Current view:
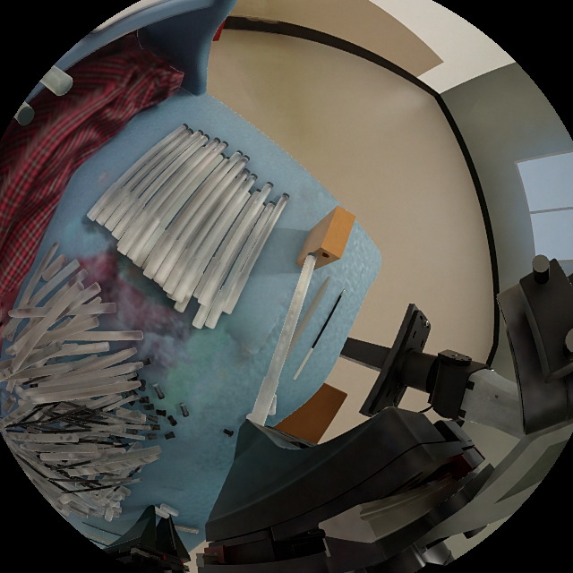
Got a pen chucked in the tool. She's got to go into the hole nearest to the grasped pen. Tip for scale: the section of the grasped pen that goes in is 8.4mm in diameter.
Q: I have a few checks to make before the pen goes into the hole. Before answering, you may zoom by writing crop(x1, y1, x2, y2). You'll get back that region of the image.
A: crop(270, 210, 370, 310)
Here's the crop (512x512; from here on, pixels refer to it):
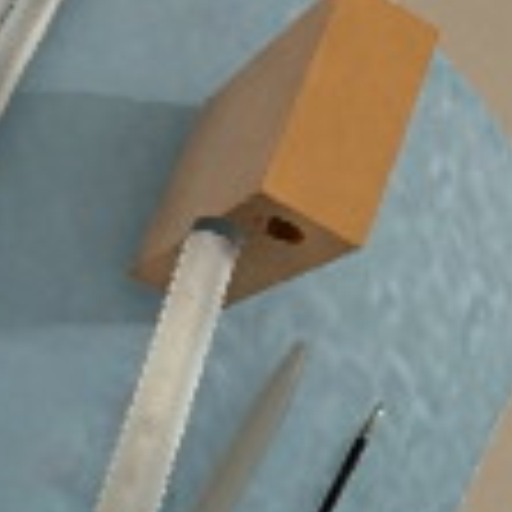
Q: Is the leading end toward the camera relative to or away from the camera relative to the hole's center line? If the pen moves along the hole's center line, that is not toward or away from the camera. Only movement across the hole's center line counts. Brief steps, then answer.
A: Leading end at (217, 228), hole at (279, 229)
Gap along the axis ≈ 6.8 mm
Pushed straight in, it lands at (231, 193)
Its miss has a component of 14.5 px toward the camera
Scale that way ≈ 2.34 px/mm
Offset = 14.5 / 2.34 = 6.2 mm
Answer: Toward
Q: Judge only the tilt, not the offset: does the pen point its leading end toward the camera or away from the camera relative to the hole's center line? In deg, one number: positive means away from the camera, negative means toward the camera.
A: 13
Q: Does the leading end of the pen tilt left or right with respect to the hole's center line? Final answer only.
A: Left
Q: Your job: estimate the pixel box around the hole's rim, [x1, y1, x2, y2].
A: [254, 214, 304, 243]
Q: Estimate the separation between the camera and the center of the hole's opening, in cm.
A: 19.5 cm
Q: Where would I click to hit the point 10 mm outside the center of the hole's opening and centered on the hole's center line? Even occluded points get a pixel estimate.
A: (259, 280)
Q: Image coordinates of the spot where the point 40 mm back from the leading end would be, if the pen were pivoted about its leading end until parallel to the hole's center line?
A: (121, 451)
